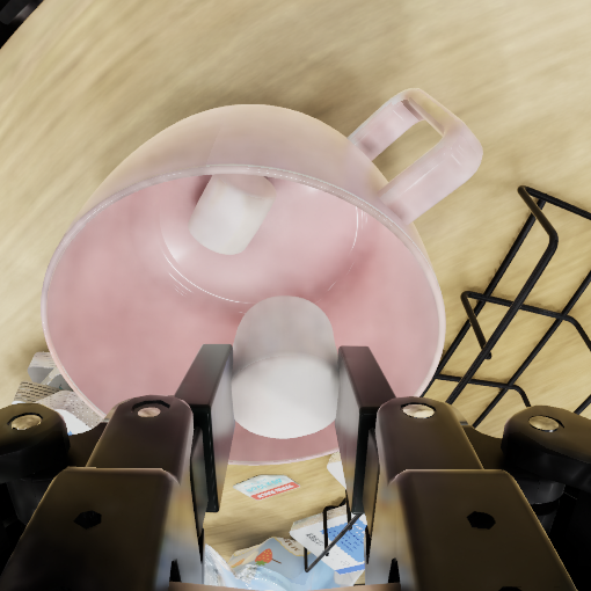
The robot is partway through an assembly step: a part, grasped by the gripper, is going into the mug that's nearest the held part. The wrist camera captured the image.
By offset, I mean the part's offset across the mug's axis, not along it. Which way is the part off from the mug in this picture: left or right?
right

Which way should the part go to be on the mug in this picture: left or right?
left

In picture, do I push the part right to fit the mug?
No

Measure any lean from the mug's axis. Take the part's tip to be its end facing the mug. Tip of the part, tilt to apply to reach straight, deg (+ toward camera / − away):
12°

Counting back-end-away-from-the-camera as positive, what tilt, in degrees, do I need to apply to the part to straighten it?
12 degrees

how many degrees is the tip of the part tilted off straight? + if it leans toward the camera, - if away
-12°

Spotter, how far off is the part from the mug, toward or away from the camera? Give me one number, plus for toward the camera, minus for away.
+12.2 mm

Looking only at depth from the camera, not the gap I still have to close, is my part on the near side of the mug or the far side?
It's on the near side.
